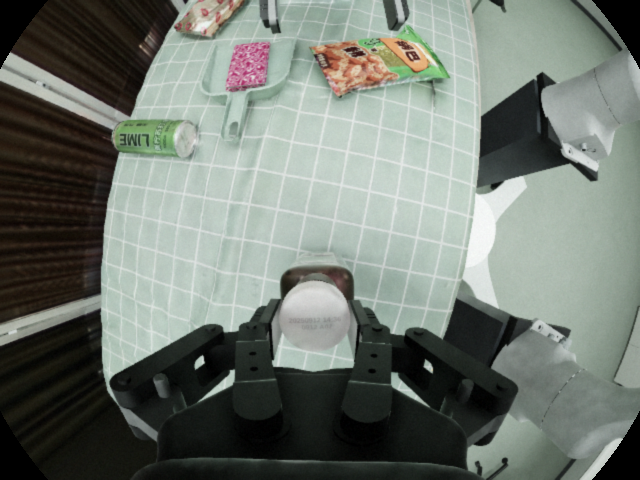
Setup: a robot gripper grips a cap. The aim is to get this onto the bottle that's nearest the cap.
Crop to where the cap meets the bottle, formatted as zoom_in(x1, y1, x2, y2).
zoom_in(260, 250, 360, 350)
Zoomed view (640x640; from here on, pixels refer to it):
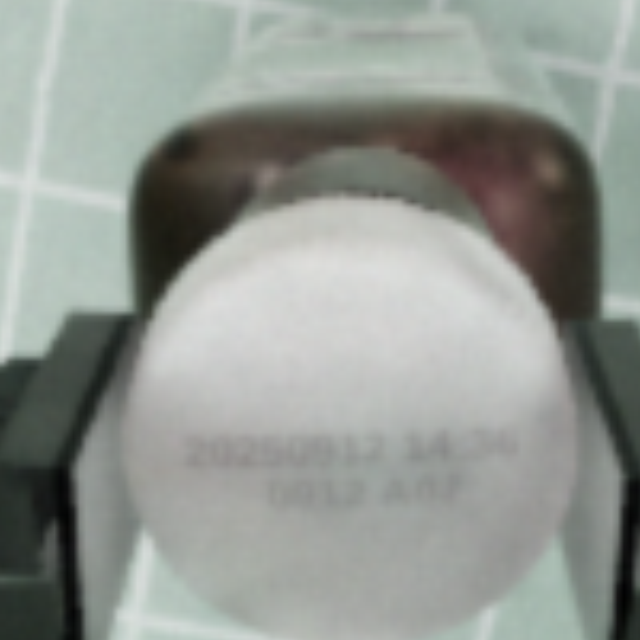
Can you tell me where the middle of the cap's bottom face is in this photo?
(351,398)
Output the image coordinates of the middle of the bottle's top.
(354,343)
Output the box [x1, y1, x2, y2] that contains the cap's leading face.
[138, 194, 564, 582]
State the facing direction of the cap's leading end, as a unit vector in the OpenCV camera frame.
[-0.01, -0.11, 0.99]
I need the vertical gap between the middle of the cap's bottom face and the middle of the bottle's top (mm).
17.4 mm
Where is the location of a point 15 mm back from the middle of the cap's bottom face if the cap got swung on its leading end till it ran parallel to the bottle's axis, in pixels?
(344,452)
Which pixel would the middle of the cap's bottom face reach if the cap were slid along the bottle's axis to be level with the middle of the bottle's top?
(357,346)
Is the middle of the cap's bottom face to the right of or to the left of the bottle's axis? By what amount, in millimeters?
Right, 0.4 mm
